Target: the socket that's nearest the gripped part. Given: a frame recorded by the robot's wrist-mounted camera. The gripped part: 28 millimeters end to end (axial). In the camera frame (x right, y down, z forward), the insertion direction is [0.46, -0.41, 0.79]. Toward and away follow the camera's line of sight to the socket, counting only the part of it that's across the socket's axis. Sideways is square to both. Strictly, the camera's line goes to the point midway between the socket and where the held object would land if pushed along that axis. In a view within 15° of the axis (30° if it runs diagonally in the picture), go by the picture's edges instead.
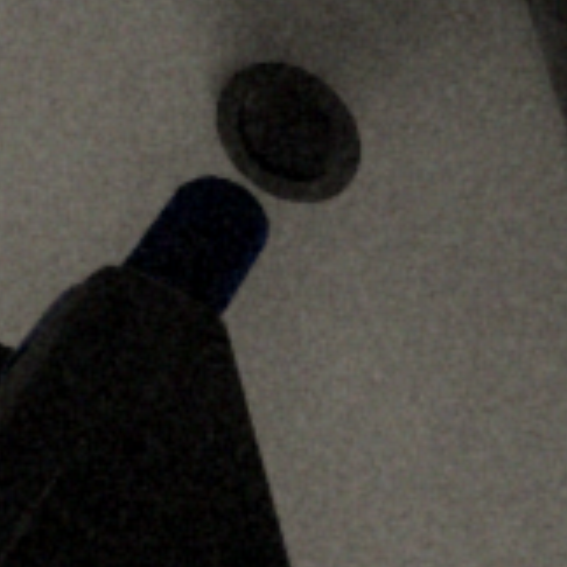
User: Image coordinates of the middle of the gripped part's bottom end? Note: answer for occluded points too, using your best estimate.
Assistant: (219, 220)
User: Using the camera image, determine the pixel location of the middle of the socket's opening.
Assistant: (286, 134)
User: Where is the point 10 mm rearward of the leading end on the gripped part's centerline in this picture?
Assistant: (176, 283)
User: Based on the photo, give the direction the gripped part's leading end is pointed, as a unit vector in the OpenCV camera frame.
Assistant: [0.34, -0.36, 0.87]
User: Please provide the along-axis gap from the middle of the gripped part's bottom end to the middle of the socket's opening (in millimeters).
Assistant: 9.0 mm
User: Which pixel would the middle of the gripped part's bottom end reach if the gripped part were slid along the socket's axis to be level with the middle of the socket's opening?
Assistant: (267, 164)
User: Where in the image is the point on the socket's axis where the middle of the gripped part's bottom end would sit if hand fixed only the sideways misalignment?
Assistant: (238, 189)
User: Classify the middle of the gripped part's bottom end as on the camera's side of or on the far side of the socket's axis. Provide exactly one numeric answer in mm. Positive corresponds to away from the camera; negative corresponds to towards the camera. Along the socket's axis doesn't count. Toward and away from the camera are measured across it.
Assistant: 3.8
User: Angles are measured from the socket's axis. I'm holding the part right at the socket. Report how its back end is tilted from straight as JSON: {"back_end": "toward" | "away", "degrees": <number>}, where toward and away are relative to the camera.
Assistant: {"back_end": "toward", "degrees": 8}
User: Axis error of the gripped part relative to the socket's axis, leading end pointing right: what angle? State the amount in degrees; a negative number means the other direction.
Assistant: -4
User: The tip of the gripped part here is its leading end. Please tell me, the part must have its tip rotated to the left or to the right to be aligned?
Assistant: To the right.
